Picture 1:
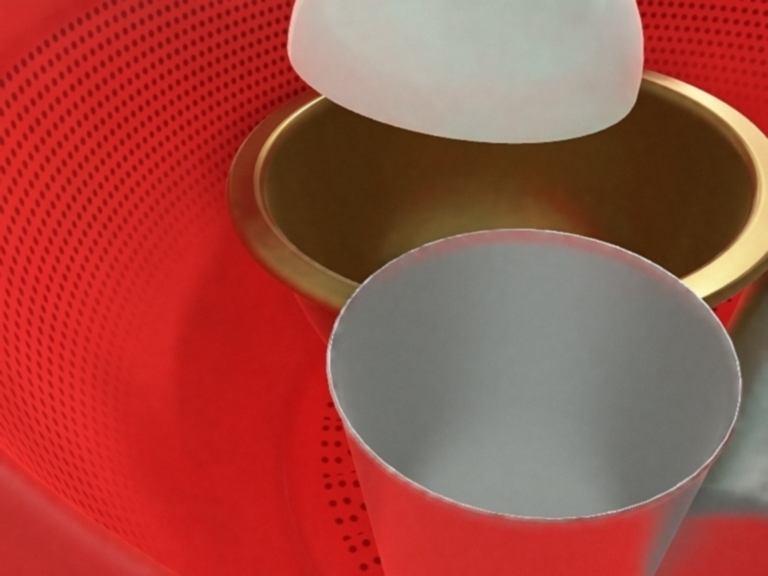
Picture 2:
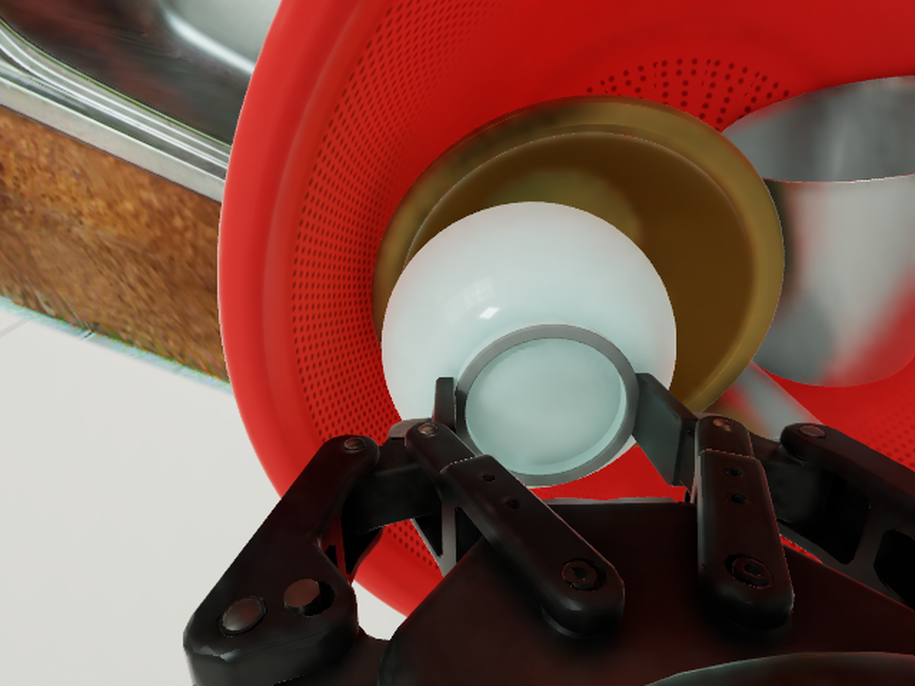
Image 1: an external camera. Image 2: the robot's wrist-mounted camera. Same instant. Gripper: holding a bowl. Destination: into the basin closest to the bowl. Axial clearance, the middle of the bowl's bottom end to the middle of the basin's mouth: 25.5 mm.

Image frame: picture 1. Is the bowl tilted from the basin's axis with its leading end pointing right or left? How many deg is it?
Left, 9°
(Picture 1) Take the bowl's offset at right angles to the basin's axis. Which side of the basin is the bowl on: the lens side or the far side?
the far side
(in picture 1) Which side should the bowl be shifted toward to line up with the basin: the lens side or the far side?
the lens side
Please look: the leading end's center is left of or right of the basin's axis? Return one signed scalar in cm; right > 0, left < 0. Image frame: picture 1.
-1.42
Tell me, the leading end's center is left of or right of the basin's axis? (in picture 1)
Left
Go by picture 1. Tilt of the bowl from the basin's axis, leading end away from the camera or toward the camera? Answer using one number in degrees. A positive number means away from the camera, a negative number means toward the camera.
-2
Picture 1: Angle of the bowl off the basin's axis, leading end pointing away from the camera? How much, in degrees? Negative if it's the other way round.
-2
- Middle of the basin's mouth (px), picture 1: (498, 153)
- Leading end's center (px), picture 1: (461, 63)
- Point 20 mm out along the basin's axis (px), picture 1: (500, 102)
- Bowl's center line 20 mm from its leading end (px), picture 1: (470, 8)
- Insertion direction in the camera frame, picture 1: [0.05, 0.78, 0.63]
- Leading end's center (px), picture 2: (522, 346)
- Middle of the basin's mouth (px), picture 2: (568, 320)
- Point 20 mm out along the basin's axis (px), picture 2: (575, 342)
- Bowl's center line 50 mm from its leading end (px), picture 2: (542, 404)
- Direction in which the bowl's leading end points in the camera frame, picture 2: [-0.01, -0.40, 0.92]
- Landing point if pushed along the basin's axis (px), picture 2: (519, 318)
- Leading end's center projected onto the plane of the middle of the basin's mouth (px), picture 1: (460, 127)
